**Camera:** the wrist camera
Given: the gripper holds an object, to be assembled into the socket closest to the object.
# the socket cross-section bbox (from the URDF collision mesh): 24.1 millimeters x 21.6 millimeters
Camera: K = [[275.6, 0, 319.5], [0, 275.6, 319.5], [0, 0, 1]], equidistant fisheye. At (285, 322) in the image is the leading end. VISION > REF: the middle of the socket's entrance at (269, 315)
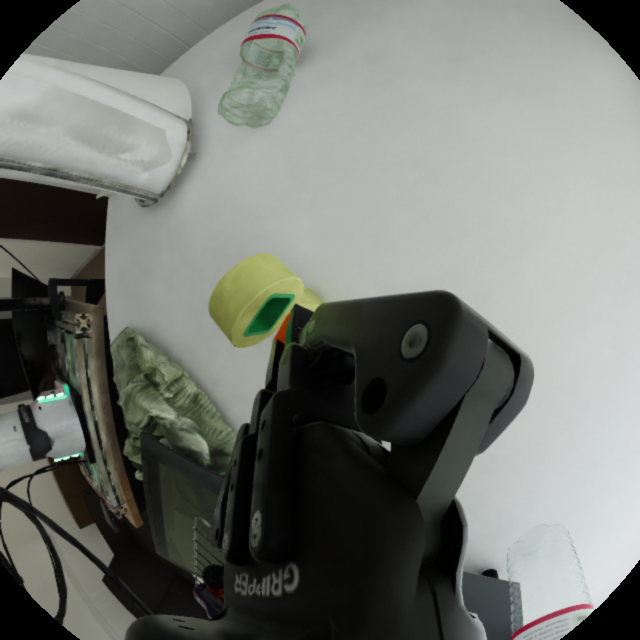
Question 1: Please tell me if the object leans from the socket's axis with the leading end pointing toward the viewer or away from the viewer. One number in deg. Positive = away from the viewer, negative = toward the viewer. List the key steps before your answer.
Leading end at (285, 322)
10 mm back along its center line: (301, 333)
If it were straight, that would be at (298, 336)
The difference has a component of 1.1 px away from the viewer
At about 0.57 px/mm, that's 1.1 / 0.57 = 1.9 mm
Its tail end leans asin(1.9 / 10) = 11° that way, so its leading end points toward the viewer
So: -11
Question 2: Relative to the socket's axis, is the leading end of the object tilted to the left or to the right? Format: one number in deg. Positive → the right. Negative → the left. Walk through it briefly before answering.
Leading end at (285, 322)
10 mm back along its center line: (301, 333)
If it were straight, that would be at (298, 336)
The difference has a component of 3.7 px to the right
At about 2.02 px/mm, that's 3.7 / 2.02 = 1.8 mm
Its tail end leans asin(1.8 / 10) = 10° that way, so its leading end points to the left
So: -10
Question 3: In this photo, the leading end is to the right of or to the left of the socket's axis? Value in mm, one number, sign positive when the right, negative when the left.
3.3
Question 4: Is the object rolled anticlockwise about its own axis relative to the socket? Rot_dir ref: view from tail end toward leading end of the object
Yes
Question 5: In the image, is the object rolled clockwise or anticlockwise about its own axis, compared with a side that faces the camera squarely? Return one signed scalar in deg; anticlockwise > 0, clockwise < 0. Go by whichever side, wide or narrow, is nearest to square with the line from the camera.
30
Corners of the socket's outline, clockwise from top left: (270, 297), (292, 297), (269, 330), (245, 333)
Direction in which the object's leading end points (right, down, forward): [-0.82, -0.57, 0.06]
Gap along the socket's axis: 10.1 mm
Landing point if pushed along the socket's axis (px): (272, 309)
